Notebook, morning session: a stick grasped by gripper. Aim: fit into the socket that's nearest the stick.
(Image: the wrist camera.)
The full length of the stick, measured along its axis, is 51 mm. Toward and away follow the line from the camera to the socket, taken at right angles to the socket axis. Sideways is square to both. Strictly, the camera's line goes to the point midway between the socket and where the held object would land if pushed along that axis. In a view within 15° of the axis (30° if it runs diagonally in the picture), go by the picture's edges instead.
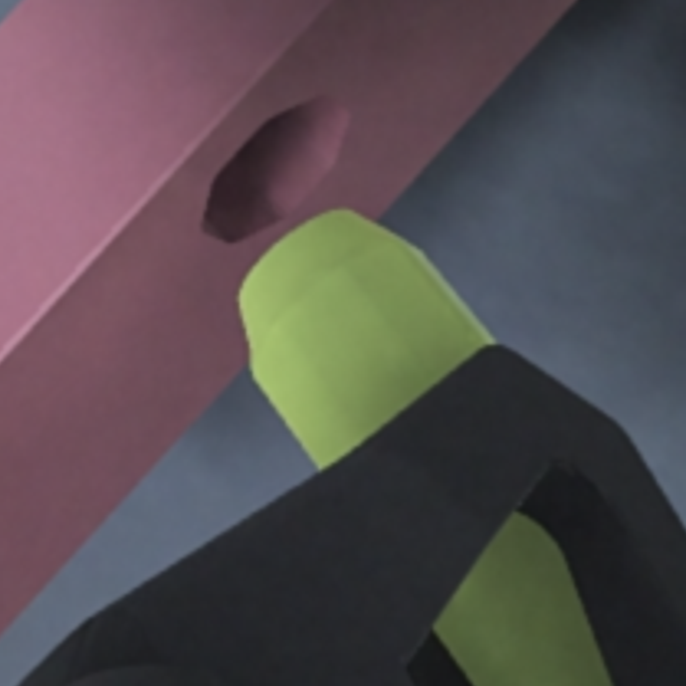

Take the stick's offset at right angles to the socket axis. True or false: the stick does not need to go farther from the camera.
False
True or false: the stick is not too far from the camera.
True
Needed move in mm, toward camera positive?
-9 mm
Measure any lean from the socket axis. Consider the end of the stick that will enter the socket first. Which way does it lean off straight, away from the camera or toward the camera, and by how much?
Toward the camera, 3°
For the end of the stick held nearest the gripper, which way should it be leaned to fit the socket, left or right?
right
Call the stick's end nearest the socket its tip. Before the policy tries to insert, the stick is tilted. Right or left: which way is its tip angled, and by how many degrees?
Right, 5 degrees
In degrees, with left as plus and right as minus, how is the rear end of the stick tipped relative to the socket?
+5°
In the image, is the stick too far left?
Yes
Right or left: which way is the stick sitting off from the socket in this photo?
left
